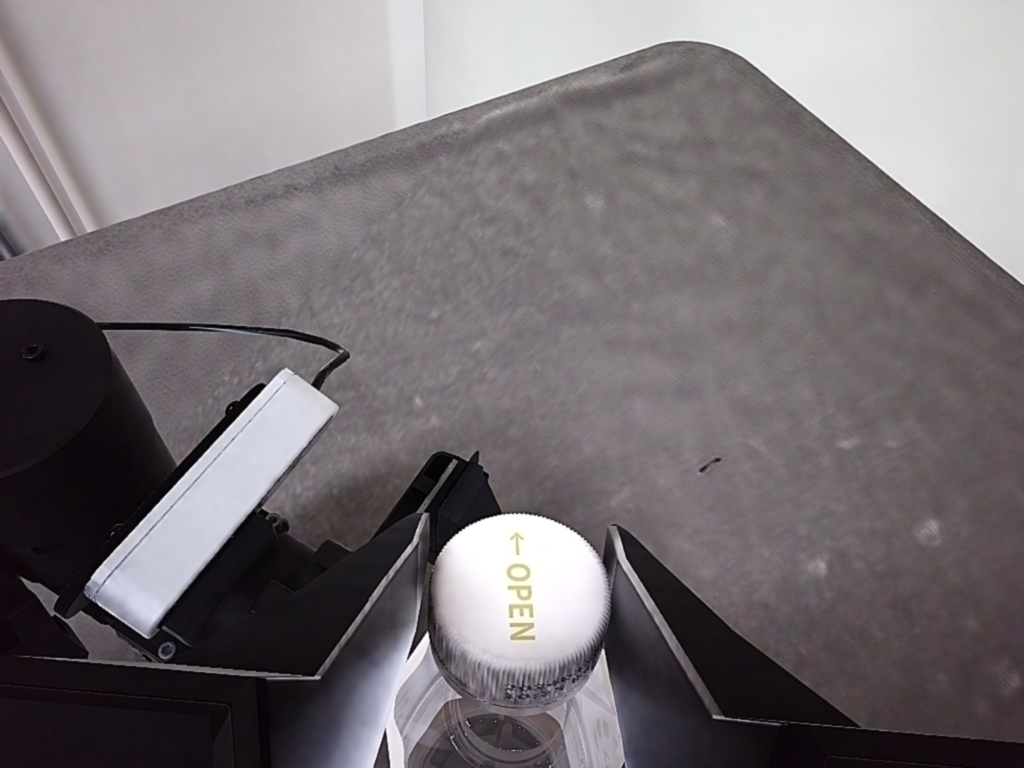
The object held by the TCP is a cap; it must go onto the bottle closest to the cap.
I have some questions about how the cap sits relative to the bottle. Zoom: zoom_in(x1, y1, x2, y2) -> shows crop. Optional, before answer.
zoom_in(410, 430, 740, 760)
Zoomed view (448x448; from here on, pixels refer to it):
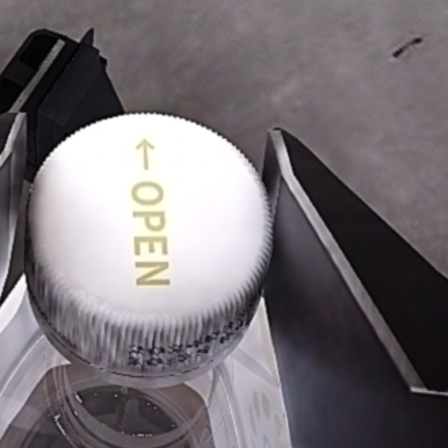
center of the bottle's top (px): (143, 348)
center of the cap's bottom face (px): (142, 274)
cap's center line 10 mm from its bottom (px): (148, 231)
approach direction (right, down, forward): [-0.05, 0.55, 0.83]
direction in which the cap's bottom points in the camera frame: [-0.07, 0.74, 0.67]
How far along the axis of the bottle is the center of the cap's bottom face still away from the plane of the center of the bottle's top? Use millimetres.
Unclear from nearly end-on: roughly 25 to 43 mm. A look from the side would help.
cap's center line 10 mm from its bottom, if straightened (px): (147, 250)
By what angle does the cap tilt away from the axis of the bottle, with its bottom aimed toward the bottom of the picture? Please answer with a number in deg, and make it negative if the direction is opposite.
14
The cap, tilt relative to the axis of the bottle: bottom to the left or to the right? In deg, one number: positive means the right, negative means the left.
-1
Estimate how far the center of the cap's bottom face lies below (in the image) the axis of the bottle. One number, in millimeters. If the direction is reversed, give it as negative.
-2.2
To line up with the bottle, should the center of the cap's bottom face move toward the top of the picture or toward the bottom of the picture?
down
